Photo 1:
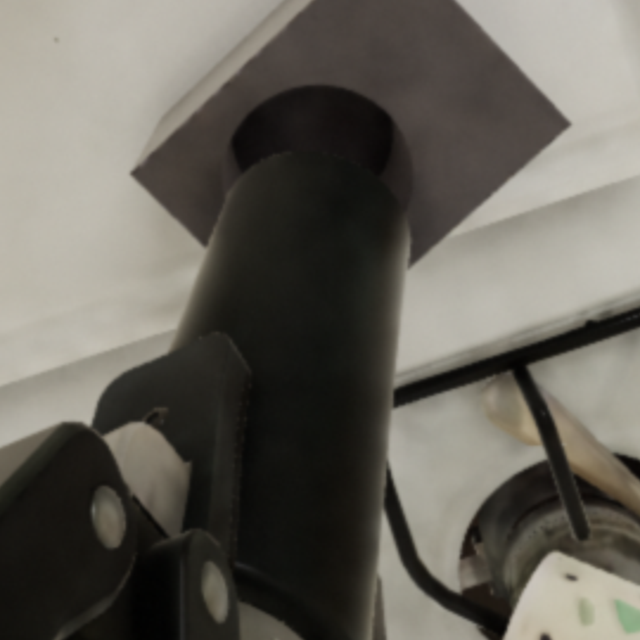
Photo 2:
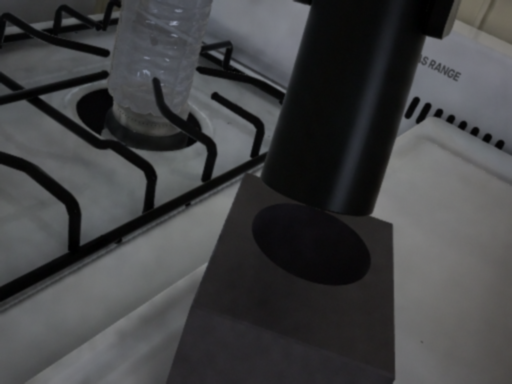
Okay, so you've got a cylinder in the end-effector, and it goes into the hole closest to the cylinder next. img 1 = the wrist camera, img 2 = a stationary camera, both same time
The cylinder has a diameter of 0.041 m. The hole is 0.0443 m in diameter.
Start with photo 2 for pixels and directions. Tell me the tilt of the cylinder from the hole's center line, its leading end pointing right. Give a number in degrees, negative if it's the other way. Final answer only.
5

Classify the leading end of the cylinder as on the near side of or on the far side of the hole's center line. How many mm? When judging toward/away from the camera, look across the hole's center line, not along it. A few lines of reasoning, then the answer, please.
Photo 2: leading end at (315, 195), hole at (311, 241)
Photo 1: leading end at (314, 231), hole at (317, 178)
Let g be the gap along the axis, d the offset away from photo 2's camera, and s the offset to the right in photo 2
s ≈ -5.0 mm
In photo 2 it looks 15.4 mm out along the axis: 0.83 g + 0.56 d + 0.01 s = 15.4
In photo 1 it looks -2.1 mm across the axis (right is positive): -0.87 d - 0.5 s = -2.1
Solving: g = 15.0 mm, d = 5.3 mm
Answer: far side, 5.3 mm

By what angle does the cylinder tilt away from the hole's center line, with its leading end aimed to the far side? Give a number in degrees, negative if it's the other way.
-17
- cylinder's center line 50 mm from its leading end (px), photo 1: (270, 409)
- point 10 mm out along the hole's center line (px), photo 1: (319, 192)
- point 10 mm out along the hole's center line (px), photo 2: (321, 219)
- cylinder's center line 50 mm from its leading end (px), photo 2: (359, 53)
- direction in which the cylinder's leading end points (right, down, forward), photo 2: [-0.27, 0.93, 0.24]
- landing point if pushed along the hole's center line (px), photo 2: (302, 228)
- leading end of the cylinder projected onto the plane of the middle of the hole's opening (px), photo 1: (312, 208)

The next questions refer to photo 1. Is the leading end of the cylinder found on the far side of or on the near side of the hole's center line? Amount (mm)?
far side, 7.0 mm

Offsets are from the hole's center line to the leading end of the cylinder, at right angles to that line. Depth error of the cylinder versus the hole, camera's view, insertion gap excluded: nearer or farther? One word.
farther
